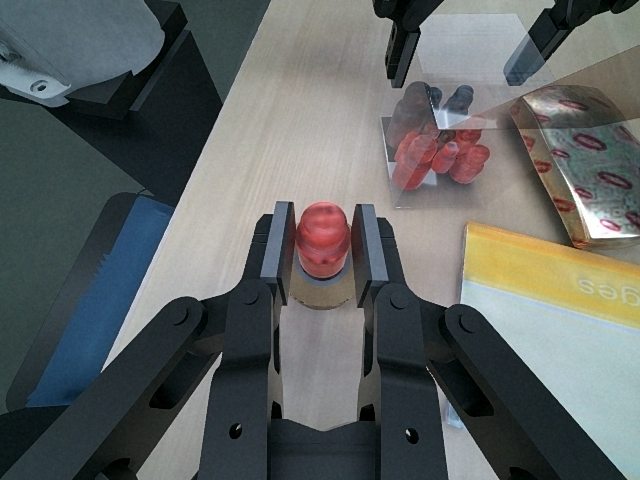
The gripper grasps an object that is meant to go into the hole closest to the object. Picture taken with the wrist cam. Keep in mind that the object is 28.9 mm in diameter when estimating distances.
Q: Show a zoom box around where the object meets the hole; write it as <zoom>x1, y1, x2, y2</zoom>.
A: <zoom>270, 210, 390, 330</zoom>
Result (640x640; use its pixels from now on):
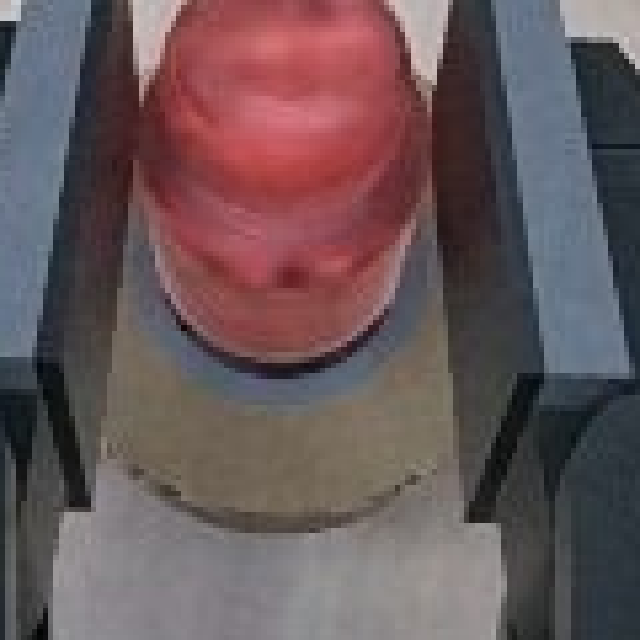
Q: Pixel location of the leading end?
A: (279, 242)
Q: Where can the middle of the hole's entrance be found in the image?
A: (279, 258)
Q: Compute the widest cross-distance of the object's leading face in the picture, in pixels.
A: 246 px
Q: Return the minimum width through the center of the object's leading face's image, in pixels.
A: 234 px
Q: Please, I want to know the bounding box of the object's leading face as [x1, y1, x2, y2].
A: [156, 128, 401, 364]
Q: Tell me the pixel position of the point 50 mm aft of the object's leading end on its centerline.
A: (286, 62)
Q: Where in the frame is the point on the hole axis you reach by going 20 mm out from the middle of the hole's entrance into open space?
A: (280, 210)
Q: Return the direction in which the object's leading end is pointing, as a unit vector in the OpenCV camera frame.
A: [0.00, 0.35, 0.94]
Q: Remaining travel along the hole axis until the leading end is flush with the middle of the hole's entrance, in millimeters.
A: Can't tell exactly from this far: probably 11 to 28 mm. A closer look would settle it.
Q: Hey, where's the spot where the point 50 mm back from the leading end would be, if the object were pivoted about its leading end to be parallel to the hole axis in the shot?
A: (283, 65)
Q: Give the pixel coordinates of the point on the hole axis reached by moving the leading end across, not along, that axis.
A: (280, 228)
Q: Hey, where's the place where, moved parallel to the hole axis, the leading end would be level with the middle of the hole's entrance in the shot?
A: (278, 271)
